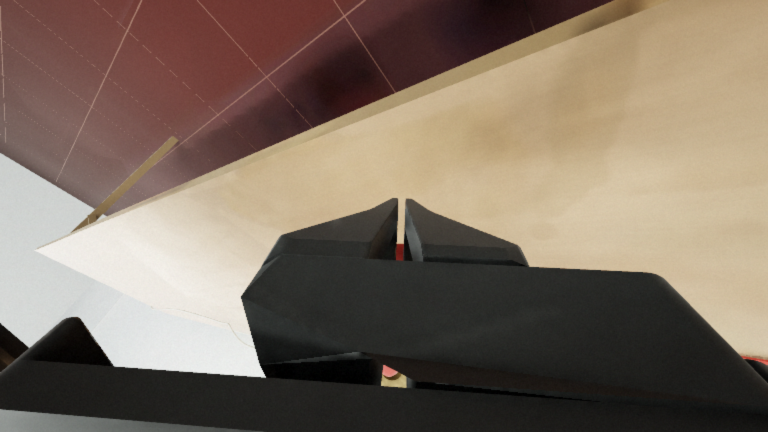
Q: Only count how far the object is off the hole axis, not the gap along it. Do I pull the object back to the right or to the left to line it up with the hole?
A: right
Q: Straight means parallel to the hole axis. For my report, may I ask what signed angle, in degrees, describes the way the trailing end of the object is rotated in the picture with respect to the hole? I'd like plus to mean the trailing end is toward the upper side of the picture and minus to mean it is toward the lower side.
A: +17°
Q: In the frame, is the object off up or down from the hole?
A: down
